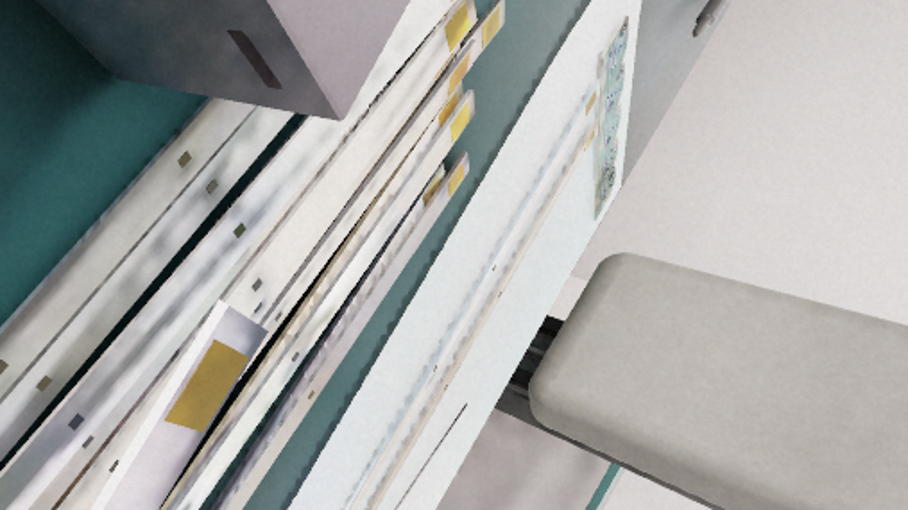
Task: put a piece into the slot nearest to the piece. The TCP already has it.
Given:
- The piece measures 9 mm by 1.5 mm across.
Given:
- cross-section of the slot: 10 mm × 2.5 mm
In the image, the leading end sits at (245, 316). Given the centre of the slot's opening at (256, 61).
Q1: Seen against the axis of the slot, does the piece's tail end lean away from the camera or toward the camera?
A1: Away
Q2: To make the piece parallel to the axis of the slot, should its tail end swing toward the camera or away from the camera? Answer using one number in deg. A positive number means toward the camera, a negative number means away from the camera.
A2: 2
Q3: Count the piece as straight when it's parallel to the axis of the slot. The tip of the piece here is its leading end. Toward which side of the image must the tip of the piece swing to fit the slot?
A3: Left
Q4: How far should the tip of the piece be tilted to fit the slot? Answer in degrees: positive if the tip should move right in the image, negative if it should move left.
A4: -2°
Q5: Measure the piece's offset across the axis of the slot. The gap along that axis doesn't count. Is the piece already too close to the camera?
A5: Yes
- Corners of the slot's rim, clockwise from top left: (225, 29), (244, 31), (284, 90), (267, 87)
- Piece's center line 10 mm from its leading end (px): (194, 398)
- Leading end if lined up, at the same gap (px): (144, 262)
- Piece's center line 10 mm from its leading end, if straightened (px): (198, 400)
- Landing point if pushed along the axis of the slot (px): (364, 101)
